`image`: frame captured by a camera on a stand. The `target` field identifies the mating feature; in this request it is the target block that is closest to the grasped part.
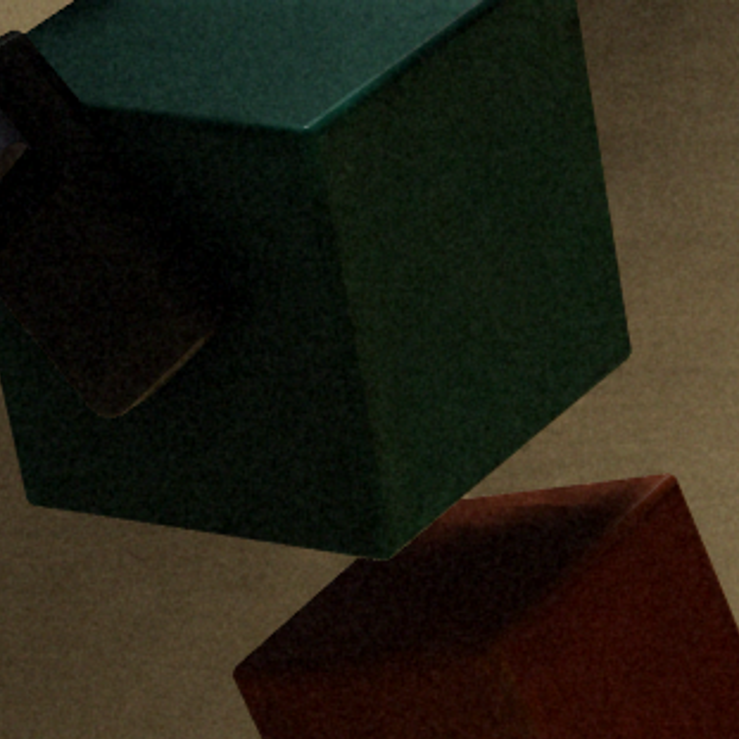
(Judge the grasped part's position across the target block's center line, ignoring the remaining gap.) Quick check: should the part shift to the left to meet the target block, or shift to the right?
It should shift to the right.

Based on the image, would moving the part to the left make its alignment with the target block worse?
Yes

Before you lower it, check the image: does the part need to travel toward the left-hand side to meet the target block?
No

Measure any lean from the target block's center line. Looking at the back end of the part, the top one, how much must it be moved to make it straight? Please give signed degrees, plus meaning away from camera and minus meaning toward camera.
+9°

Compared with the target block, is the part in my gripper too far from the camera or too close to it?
It's too far from the camera.

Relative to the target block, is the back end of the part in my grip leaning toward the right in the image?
Yes

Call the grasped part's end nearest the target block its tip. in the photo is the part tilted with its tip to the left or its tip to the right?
left

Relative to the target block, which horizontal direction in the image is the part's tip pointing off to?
Left
